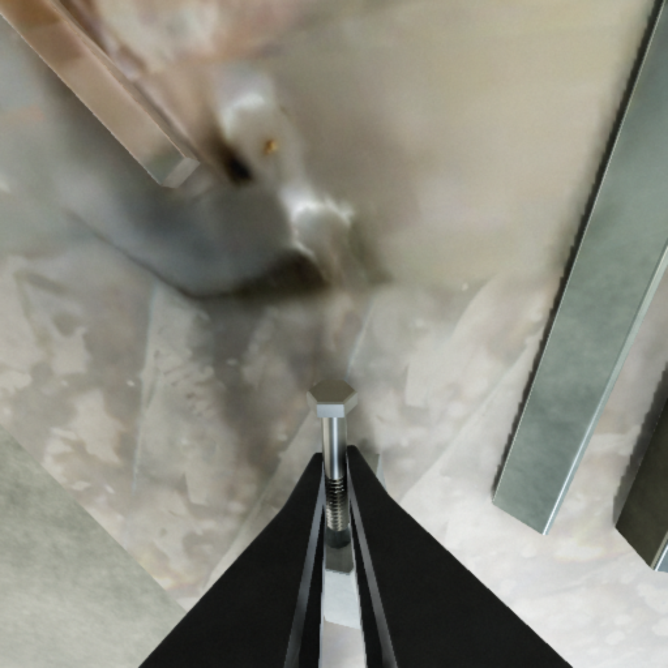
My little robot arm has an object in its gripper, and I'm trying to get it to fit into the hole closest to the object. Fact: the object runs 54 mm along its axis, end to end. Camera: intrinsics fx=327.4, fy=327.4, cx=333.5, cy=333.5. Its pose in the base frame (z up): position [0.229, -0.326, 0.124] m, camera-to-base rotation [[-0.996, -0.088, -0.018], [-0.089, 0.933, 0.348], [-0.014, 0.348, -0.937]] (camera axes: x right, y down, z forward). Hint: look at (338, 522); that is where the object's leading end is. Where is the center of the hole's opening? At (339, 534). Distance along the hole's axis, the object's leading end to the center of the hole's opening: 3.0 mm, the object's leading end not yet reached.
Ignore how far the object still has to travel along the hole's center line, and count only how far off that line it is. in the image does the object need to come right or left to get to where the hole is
left
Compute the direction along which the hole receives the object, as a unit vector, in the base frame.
[-0.29, 0.96, 0.00]
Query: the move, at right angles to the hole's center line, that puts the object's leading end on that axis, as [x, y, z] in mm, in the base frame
[0.3, 0.1, 2.0]
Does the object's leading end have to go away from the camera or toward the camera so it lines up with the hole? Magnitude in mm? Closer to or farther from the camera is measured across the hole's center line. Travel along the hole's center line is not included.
2 mm toward
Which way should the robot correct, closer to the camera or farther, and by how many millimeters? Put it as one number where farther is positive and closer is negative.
-2 mm
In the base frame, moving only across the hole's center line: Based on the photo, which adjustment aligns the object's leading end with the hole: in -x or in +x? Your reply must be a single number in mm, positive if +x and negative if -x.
0
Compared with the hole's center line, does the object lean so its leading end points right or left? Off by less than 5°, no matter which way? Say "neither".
Left
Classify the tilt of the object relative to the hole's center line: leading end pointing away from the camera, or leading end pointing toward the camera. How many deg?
3.9° away
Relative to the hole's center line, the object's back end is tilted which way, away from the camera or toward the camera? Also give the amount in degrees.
3.9° toward
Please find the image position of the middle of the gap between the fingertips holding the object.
(335, 464)
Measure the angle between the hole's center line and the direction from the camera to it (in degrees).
39.6
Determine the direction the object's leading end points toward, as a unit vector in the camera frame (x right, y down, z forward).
[0.04, 0.93, 0.37]
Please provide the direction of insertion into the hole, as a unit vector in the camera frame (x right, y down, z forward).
[0.20, 0.92, 0.34]
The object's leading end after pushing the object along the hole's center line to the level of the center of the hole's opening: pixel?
(339, 528)
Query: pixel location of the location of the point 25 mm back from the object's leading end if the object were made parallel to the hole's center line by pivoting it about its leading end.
(322, 467)
